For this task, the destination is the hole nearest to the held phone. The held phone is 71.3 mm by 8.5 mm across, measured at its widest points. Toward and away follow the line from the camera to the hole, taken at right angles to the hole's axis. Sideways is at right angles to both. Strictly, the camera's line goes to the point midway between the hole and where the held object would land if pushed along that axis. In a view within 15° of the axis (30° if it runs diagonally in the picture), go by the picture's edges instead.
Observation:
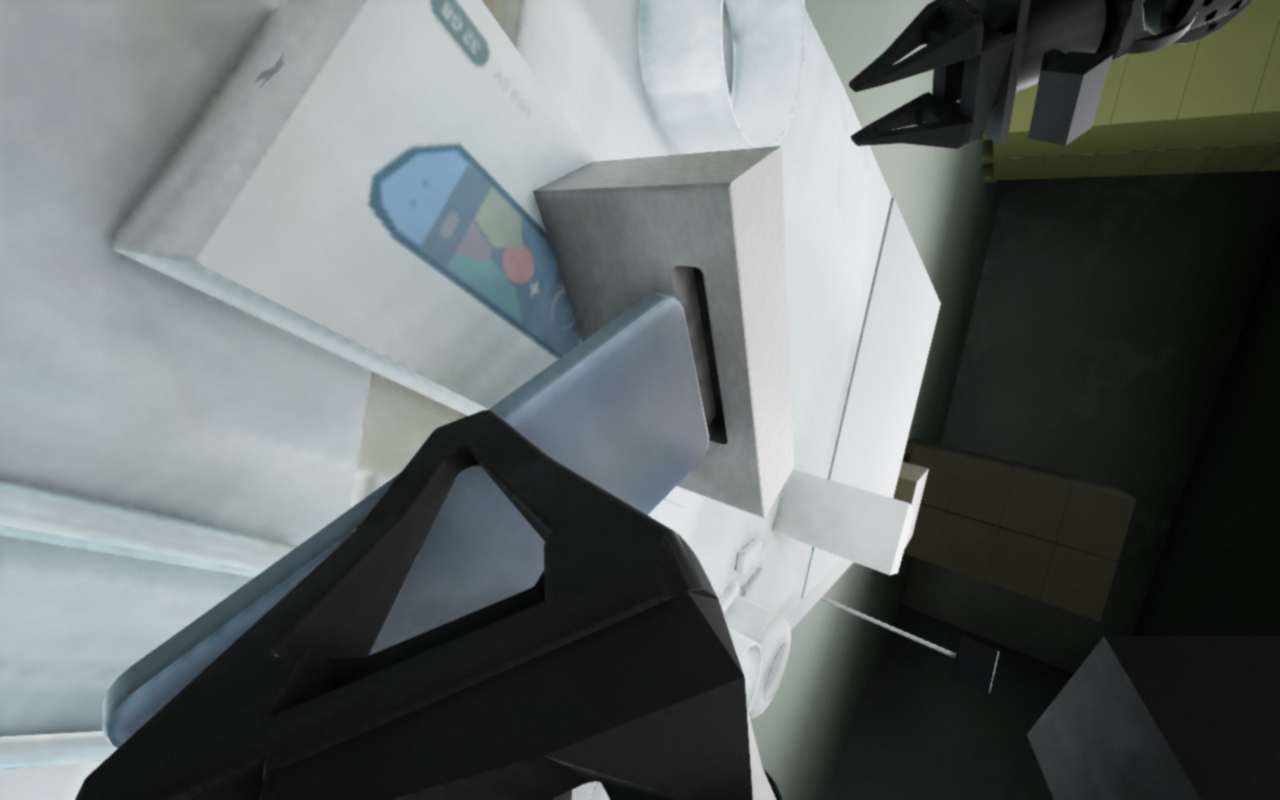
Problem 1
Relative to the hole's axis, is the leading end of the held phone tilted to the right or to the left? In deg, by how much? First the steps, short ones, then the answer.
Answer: Leading end at (691, 375)
50 mm back along its center line: (586, 467)
If it were straight, that would be at (603, 471)
The difference has a component of 16.3 px to the left
At about 3.38 px/mm, that's 16.3 / 3.38 = 4.8 mm
Its tail end leans asin(4.8 / 50) = 6° that way, so its leading end points to the right
So: 6° right

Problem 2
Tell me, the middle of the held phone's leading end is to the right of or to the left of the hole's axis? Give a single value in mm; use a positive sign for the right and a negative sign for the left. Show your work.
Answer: Leading end at (691, 375), hole at (701, 365)
Gap along the axis ≈ 6.8 mm
Pushed straight in, it lands at (700, 364)
Its miss has a component of 1.2 px to the left
Scale that way ≈ 2.82 px/mm
Offset = 1.2 / 2.82 = 0.4 mm
So: -0.4

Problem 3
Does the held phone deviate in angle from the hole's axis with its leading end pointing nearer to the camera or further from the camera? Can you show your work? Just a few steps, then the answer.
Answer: If it were straight, the held phone would be seen about 48° from end-on
It's seen about 57° from end-on
Its tail end leans 57 - 48 = 9° further from the camera, so its leading end points nearer to the camera
So: nearer
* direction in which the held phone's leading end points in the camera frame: [0.68, -0.58, 0.45]
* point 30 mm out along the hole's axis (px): (655, 416)
